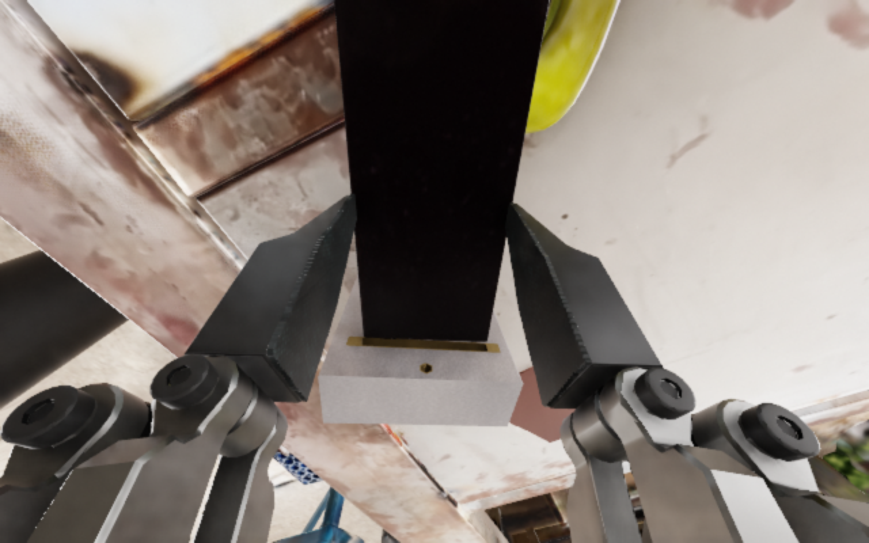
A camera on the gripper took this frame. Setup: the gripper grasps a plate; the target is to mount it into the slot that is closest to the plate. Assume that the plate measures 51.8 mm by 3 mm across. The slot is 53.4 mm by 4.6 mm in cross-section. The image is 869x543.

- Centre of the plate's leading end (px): x=425, y=338
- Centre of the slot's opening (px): x=425, y=344
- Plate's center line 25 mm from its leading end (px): x=428, y=287
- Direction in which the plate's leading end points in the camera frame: [-0.05, 0.88, 0.47]
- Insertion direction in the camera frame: [-0.11, 0.88, 0.46]
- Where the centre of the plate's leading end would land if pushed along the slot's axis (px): x=425, y=343

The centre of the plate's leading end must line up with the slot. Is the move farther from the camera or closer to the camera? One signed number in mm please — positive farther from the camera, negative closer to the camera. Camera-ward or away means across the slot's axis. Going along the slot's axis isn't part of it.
-0.9

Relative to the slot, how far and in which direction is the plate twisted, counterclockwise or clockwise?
It's twisted 2.5° clockwise.

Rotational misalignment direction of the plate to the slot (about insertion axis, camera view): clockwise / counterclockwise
clockwise

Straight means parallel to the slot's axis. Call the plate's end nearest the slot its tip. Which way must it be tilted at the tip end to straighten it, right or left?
left

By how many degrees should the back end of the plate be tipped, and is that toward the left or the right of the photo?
3.5°, toward the right.
